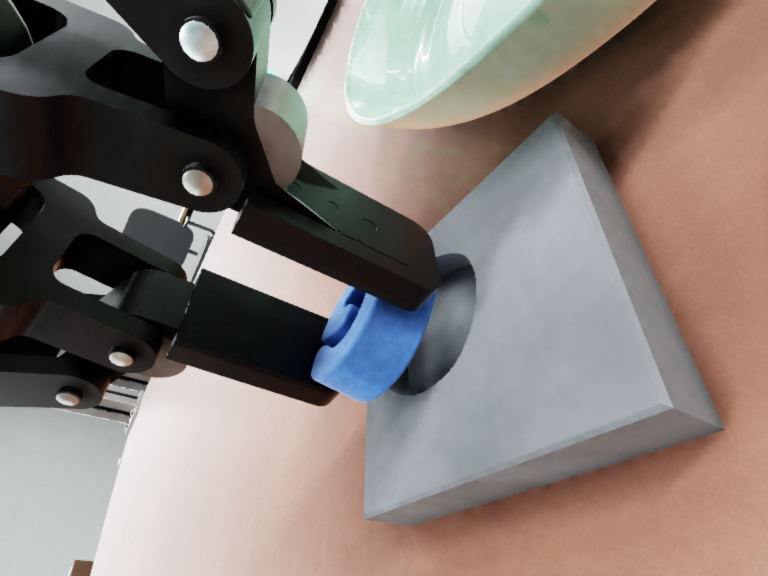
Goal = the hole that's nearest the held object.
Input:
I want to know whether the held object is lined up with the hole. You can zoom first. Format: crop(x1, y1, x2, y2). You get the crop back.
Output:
crop(160, 170, 540, 550)
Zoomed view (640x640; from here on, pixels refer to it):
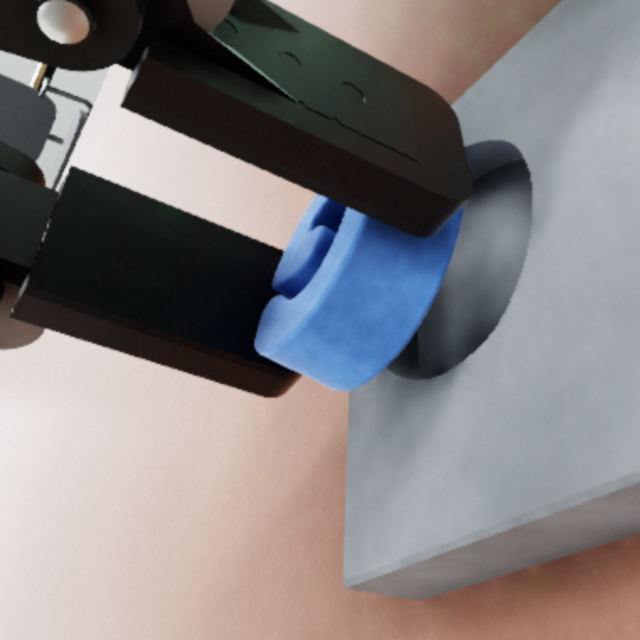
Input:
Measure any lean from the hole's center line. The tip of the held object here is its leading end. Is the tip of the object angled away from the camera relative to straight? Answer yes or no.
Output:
no
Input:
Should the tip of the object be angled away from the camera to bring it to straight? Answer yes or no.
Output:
yes
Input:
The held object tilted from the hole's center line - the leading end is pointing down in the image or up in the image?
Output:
down
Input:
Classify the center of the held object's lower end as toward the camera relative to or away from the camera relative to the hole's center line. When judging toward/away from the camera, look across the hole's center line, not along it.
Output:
toward
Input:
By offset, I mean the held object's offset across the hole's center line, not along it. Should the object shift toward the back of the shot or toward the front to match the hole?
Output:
Toward the back
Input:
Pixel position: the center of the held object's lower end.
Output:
(392, 285)
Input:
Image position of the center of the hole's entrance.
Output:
(446, 258)
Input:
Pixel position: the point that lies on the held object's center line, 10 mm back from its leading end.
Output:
(329, 250)
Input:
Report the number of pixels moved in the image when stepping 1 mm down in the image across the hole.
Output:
7.2
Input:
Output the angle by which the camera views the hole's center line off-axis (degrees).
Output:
58 degrees
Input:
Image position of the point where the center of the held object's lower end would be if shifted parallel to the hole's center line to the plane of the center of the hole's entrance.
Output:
(433, 300)
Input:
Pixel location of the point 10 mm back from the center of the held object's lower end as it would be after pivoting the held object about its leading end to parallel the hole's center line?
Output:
(328, 261)
